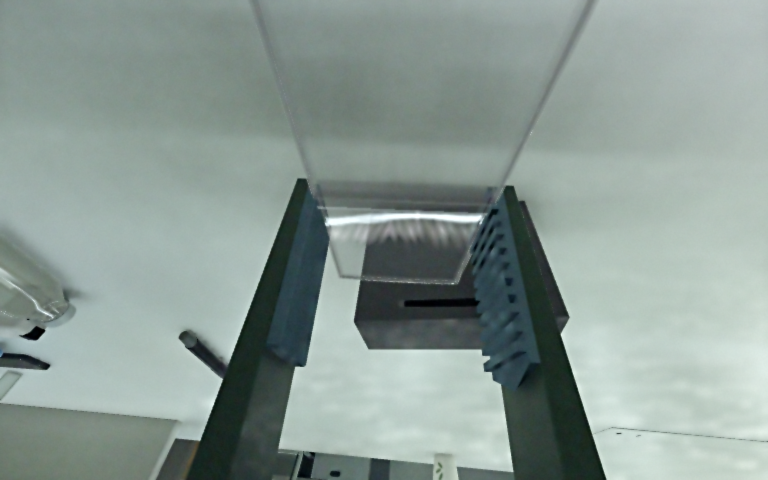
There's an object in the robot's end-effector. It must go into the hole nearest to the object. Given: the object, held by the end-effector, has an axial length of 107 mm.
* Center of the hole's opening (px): (466, 302)
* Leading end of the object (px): (397, 280)
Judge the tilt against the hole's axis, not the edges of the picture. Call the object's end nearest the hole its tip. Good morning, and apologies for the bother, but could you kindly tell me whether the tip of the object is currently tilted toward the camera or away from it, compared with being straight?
Away
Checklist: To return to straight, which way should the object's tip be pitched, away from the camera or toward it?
The tip should be pitched 13° toward the camera.
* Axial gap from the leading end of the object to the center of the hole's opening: 8.1 mm
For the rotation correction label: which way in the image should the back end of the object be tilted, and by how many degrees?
Left, 10°
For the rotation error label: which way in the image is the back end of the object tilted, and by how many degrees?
Right, 10°
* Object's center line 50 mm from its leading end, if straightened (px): (372, 186)
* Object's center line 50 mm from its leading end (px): (402, 210)
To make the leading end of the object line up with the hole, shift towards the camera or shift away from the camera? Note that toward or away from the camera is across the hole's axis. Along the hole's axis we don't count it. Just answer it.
Towards
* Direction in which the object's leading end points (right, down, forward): [0.01, 0.52, 0.86]
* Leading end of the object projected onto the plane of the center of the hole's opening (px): (400, 291)
